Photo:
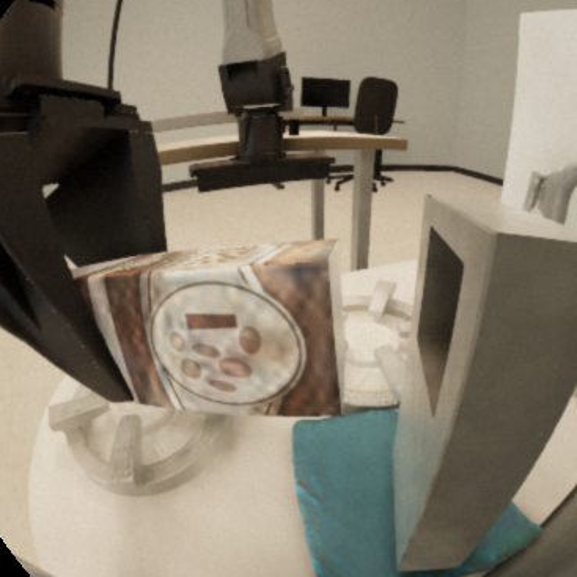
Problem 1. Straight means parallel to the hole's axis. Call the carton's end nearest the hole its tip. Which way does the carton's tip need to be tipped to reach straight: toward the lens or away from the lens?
Toward the lens, by 2°.
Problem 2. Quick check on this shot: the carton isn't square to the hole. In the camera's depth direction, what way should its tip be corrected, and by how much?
Toward the camera, 2°
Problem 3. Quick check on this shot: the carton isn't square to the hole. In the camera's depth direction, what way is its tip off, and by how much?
Away from the camera, 2°
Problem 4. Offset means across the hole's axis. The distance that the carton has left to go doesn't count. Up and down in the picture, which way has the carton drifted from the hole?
Down
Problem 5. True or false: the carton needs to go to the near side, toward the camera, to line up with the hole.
True
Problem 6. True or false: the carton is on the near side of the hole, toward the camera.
False
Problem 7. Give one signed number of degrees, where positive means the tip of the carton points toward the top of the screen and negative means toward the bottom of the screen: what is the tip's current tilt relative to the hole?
6
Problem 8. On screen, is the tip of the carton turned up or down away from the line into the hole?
up
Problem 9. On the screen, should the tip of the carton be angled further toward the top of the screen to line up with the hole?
No
